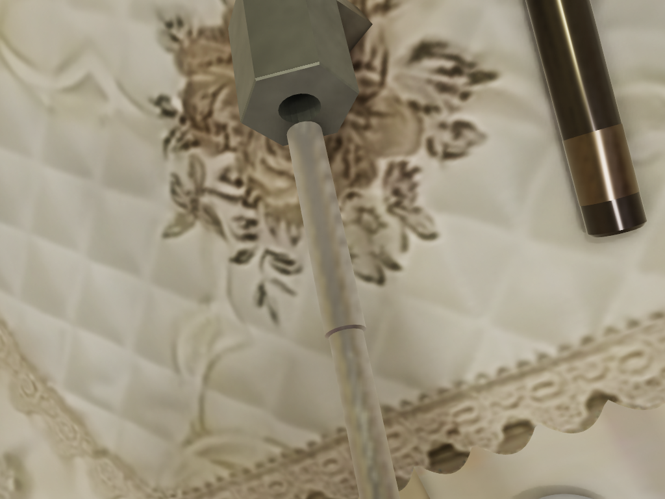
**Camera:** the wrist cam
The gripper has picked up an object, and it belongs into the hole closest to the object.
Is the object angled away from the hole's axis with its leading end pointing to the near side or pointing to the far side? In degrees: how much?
0.2° to the far side
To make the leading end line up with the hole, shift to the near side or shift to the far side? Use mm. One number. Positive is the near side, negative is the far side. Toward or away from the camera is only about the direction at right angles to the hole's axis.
1.8
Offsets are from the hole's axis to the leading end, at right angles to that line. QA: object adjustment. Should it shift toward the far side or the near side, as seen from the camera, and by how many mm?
Near side, 1.8 mm
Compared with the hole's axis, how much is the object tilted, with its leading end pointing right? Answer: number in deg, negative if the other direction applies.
-0.7
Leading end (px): (304, 133)
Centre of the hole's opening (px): (299, 108)
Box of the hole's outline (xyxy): [278, 93, 320, 122]
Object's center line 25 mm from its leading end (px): (323, 225)
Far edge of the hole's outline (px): (302, 122)
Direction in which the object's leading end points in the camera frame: [-0.18, -0.87, 0.45]
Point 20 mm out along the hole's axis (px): (313, 179)
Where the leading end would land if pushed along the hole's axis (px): (300, 113)
